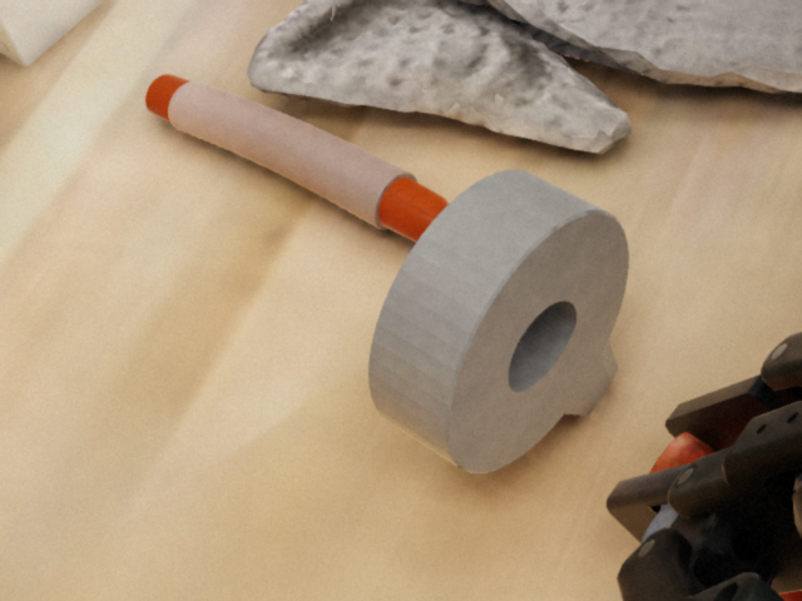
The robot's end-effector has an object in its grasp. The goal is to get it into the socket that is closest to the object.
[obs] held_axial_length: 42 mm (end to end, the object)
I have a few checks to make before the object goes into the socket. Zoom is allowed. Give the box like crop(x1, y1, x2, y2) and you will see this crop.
crop(420, 241, 780, 601)
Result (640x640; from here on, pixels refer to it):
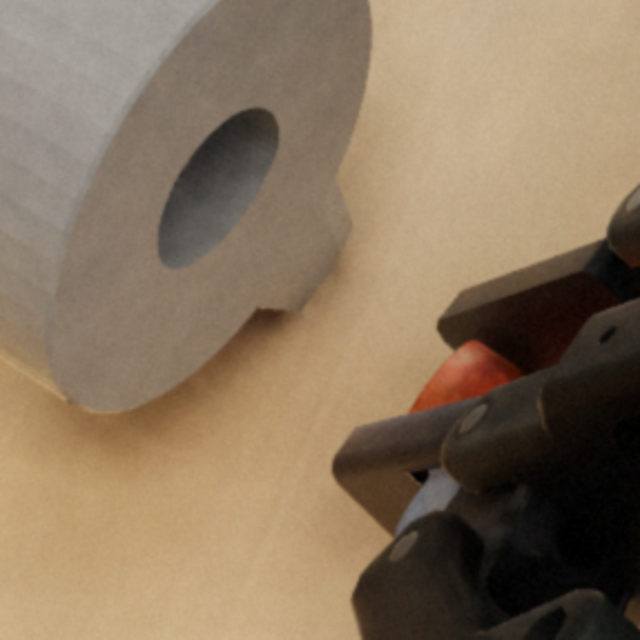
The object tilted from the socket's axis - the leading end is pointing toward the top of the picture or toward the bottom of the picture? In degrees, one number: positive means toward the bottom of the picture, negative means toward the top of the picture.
-2
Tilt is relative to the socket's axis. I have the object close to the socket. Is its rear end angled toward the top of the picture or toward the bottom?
Bottom
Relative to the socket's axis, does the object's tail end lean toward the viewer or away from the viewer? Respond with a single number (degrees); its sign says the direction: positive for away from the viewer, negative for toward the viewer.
7
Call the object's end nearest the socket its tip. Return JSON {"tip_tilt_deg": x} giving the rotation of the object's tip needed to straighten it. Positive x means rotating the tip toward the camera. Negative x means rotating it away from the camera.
{"tip_tilt_deg": -7}
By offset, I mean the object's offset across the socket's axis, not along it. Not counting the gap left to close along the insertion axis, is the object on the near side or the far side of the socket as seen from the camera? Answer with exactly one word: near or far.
far
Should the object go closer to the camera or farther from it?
Closer
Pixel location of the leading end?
(432, 401)
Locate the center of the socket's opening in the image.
(219, 186)
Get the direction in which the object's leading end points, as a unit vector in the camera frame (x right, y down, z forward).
[-0.77, -0.50, 0.39]
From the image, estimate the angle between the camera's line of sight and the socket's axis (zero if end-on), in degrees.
65 deg
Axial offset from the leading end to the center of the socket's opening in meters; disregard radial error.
0.0335 m
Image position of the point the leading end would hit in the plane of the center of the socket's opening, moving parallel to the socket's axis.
(210, 270)
